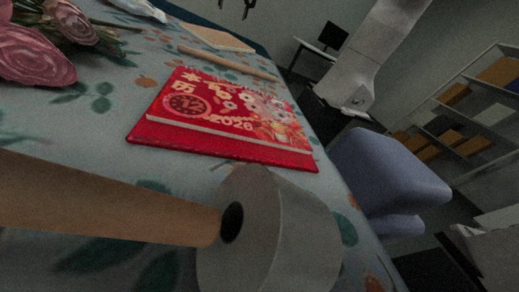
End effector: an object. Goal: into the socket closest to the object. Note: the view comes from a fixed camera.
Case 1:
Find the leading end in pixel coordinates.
(216, 227)
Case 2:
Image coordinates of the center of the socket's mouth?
(231, 221)
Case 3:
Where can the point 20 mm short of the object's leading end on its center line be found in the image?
(170, 218)
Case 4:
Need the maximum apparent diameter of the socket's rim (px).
40
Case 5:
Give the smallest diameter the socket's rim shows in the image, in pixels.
20
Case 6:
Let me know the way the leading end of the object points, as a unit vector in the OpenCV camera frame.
[0.70, 0.46, 0.54]
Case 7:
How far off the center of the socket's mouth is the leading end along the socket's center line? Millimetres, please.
6.1 mm
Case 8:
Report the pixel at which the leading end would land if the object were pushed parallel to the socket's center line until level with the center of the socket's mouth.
(227, 230)
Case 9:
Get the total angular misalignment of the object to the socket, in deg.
1
